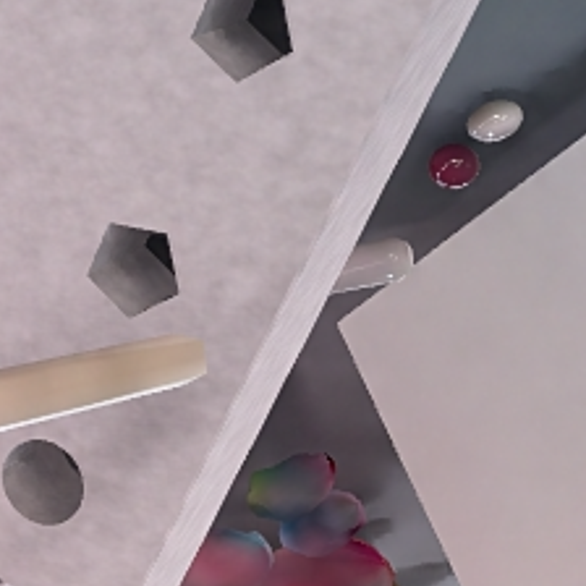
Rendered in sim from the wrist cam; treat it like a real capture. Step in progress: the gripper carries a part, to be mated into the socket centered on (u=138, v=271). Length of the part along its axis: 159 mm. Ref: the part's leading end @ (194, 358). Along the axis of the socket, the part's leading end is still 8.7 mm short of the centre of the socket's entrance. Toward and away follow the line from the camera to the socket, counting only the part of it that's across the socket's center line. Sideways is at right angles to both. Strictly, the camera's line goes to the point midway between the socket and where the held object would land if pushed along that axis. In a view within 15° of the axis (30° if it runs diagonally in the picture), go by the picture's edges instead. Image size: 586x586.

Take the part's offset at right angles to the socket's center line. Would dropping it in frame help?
No

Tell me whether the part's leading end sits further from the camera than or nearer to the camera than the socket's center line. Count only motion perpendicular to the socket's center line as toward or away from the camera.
nearer

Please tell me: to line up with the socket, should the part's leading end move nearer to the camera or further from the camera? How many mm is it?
further, 4.7 mm

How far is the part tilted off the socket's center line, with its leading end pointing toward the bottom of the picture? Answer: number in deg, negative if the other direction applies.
9

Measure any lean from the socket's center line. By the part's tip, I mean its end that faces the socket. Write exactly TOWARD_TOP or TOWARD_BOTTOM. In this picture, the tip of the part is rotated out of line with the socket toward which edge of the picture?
TOWARD_BOTTOM

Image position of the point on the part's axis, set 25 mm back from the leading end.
(50, 392)

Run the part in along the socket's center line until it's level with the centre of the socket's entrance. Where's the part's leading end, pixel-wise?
(230, 334)

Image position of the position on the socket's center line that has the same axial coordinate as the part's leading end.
(99, 292)

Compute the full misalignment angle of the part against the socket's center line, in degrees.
9°
